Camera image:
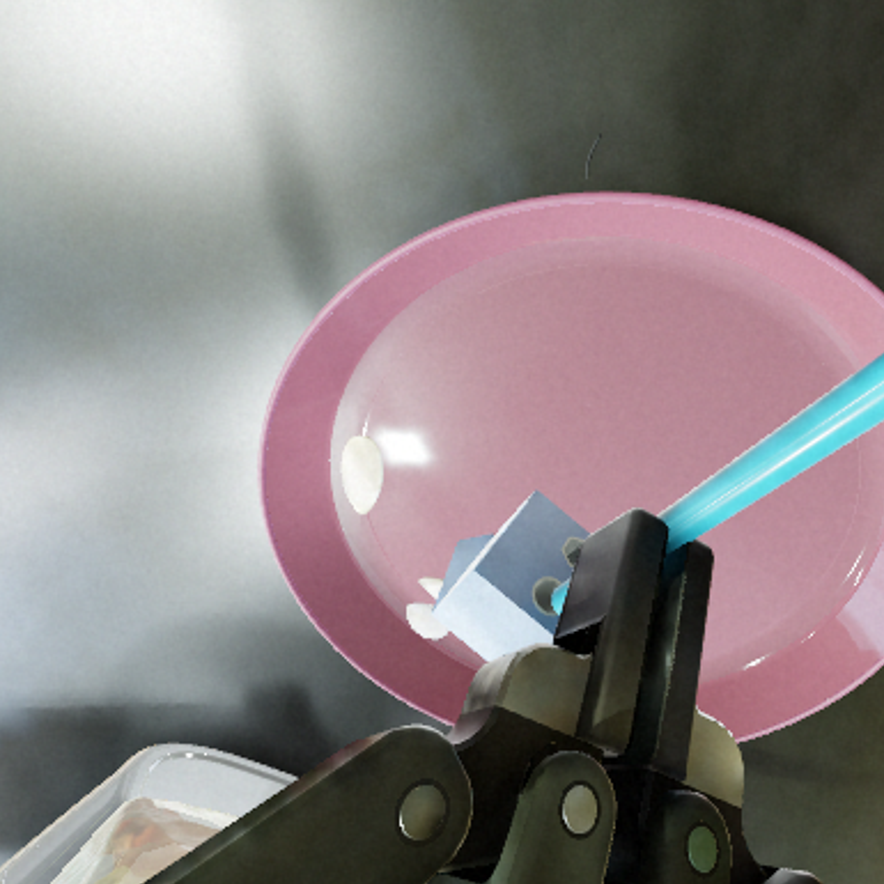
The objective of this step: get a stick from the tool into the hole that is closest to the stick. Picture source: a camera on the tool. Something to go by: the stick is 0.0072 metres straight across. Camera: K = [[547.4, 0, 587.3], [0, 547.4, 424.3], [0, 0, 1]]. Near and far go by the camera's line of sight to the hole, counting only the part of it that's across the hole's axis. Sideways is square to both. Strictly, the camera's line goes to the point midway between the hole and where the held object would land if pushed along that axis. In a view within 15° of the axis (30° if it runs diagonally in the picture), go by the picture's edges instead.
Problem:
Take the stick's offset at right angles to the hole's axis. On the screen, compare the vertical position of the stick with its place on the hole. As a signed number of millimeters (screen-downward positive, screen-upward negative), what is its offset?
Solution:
+3.0 mm
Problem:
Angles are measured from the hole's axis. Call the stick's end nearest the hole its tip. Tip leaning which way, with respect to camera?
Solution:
Toward the camera.
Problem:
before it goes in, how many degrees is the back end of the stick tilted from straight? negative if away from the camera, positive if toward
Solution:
-4°
